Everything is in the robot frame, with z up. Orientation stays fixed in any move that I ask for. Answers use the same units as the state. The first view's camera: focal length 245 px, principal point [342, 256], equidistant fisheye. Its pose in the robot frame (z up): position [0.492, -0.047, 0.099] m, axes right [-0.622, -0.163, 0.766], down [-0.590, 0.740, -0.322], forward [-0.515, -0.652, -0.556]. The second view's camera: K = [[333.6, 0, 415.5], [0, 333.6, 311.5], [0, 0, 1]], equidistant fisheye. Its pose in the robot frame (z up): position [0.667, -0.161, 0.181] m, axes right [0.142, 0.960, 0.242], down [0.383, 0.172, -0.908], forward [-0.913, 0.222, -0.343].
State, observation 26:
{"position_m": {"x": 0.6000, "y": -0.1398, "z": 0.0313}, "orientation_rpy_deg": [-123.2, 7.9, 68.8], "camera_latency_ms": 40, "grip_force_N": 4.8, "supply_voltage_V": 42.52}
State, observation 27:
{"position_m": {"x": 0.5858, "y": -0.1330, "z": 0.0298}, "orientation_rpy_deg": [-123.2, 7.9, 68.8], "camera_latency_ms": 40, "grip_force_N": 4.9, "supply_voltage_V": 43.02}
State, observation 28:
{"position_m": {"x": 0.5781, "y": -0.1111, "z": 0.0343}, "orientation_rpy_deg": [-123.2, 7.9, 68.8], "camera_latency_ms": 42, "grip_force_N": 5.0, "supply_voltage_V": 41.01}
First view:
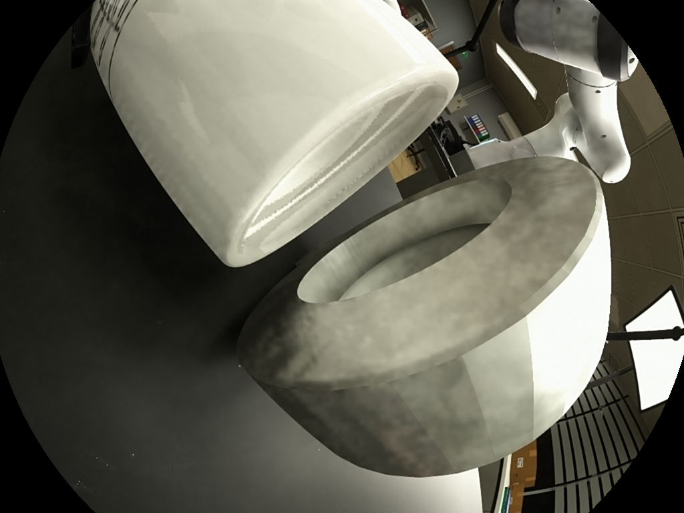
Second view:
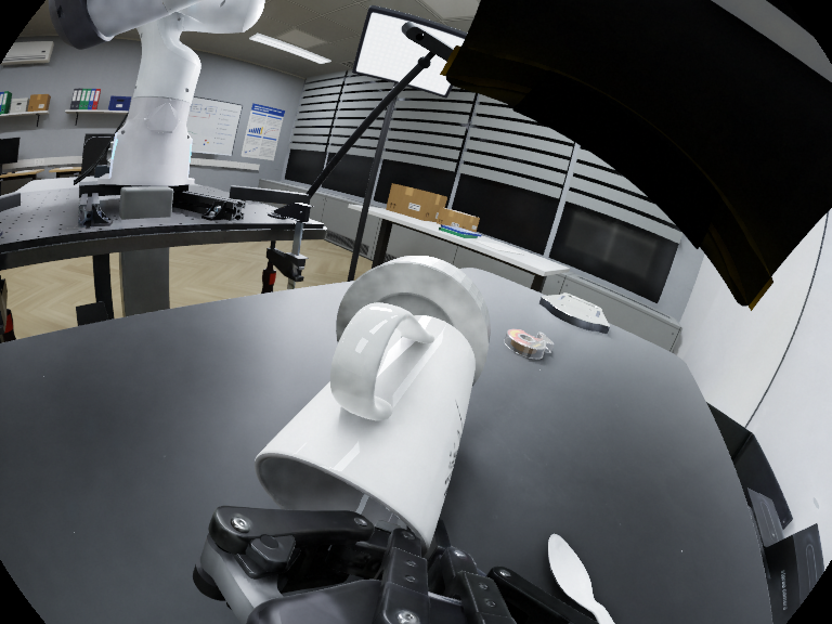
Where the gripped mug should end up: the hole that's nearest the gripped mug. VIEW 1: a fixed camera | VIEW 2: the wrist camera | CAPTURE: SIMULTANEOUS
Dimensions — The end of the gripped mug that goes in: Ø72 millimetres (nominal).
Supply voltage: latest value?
41.01 V
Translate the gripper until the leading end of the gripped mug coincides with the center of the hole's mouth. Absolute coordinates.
{"x": 0.5507, "y": -0.1208, "z": 0.0317}
